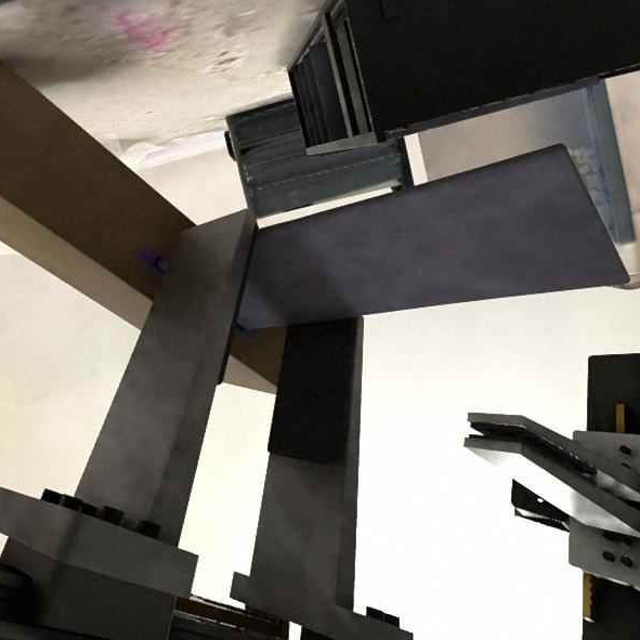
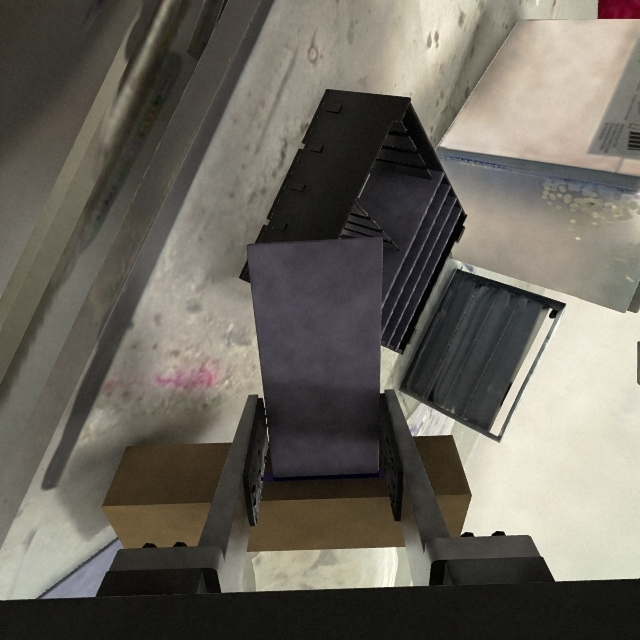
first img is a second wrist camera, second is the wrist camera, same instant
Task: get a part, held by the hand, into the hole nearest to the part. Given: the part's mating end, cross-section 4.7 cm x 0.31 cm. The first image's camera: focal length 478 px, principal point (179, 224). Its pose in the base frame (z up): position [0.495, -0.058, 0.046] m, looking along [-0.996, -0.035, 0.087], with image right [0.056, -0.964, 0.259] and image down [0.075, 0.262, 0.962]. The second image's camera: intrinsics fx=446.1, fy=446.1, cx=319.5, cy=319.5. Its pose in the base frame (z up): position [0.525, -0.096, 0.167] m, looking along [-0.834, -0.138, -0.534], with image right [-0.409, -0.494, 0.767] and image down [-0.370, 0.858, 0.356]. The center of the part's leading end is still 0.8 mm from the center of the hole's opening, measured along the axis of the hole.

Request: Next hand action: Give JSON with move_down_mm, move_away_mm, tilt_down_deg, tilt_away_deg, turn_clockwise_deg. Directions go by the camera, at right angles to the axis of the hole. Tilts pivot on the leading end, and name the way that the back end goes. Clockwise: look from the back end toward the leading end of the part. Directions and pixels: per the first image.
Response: {"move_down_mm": 0.0, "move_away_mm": 0.0, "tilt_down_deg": 9, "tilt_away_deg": -4, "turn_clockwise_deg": 1}
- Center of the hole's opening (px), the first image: (203, 296)
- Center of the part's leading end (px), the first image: (204, 296)
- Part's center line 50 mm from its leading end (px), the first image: (334, 271)
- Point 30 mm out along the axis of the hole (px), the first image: (269, 298)
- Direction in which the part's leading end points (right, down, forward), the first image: [-0.68, 0.24, 0.70]
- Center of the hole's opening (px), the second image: (325, 475)
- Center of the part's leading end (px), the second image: (325, 474)
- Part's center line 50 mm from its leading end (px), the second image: (321, 380)
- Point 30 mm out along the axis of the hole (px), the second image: (324, 430)
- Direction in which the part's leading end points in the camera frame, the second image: [0.04, 0.90, 0.43]
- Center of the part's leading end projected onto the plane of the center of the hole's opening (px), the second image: (325, 475)
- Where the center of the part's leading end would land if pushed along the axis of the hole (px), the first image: (203, 296)
